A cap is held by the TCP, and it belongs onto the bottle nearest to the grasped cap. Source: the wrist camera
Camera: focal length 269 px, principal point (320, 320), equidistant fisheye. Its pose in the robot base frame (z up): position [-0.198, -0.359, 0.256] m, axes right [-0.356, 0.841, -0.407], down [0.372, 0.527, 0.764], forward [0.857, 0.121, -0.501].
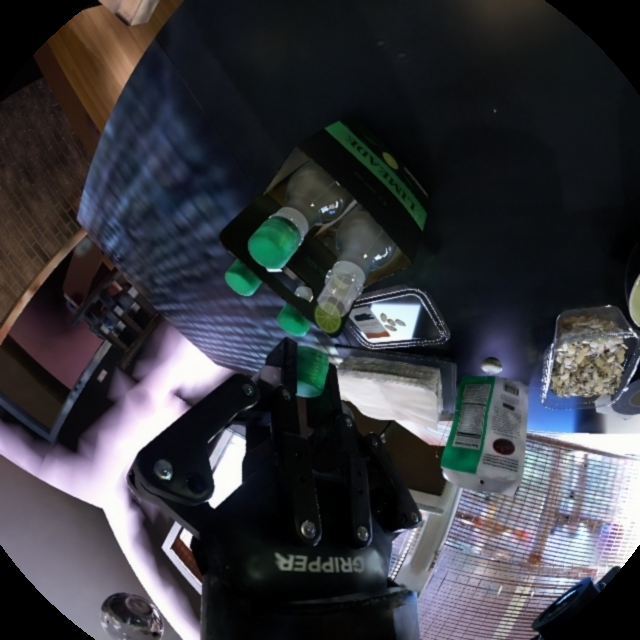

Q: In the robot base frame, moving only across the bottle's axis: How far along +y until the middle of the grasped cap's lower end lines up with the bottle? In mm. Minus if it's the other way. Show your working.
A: Move right ≈ -1.2 mm, along [-0.16, 0.99, 0.00]
Move farther from the camera ≈ -9.8 mm, along [0.99, 0.16, 0.00]
y: -1.2 × 0.99 + -9.8 × 0.16 = -2.8 mm
Answer: -2.8
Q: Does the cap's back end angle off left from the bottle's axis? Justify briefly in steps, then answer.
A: Leading end at (308, 357)
20 mm back along its center line: (299, 387)
If it were straight, that would be at (292, 386)
The difference has a component of 6.9 px right
At about 1.8 px/mm, that's 6.9 / 1.8 = 3.8 mm
Its back end leans asin(3.8 / 20) = 11° that way, so its leading end points left
Answer: no
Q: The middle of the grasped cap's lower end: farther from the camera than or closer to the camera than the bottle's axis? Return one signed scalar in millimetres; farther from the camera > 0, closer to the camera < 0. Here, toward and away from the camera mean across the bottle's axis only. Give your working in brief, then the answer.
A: Leading end at (308, 357), bottle at (332, 305)
Gap along the axis ≈ 33.4 mm
Pushed straight on, it lands at (330, 314)
Its miss has a component of 8.5 px farther from the camera
Scale that way ≈ 0.86 px/mm
Offset = 8.5 / 0.86 = 9.9 mm
Answer: 9.9
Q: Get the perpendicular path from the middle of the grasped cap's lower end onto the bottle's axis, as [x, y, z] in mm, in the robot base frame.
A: [-9.5, -2.8, 0.0]
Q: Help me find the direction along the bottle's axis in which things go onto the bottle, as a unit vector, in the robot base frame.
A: [0.00, 0.00, -1.00]
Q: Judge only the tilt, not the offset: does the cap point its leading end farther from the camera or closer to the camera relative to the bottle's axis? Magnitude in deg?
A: 7° farther
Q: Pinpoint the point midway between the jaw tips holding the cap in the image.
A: (301, 360)
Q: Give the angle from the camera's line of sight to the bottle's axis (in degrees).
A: 56
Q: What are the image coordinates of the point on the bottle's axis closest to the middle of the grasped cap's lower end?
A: (309, 350)
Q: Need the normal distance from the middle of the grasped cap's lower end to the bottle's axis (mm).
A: 9.9
